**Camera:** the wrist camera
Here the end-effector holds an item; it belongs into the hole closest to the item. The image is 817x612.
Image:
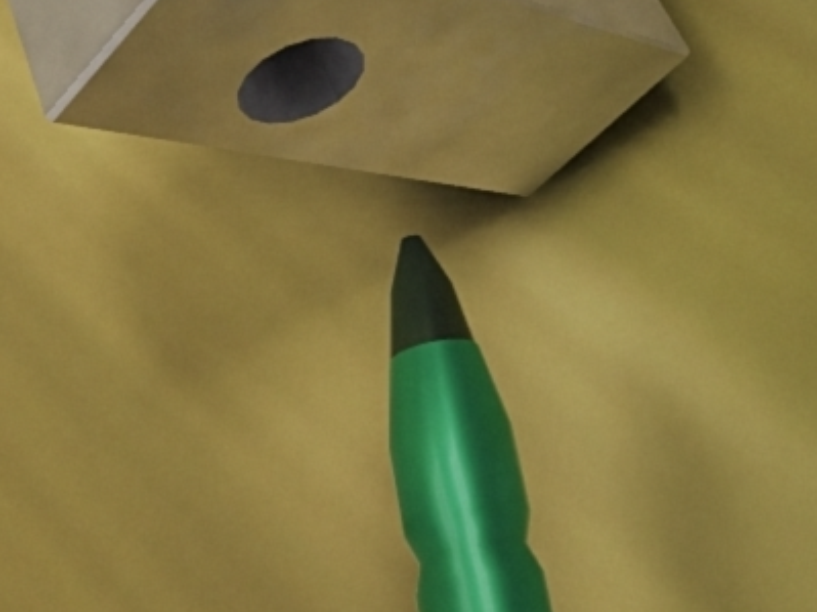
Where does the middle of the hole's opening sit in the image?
[301, 81]
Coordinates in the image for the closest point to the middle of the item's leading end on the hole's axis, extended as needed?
[372, 243]
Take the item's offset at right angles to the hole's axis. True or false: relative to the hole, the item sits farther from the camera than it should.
True
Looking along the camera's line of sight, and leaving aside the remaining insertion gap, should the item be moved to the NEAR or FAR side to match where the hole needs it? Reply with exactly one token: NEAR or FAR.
NEAR
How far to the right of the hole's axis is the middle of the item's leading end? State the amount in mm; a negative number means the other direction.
2.7
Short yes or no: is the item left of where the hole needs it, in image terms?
No
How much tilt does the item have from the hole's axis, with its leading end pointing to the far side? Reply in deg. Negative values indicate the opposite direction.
-4
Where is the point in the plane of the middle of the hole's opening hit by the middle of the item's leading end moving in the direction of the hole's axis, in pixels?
[338, 80]
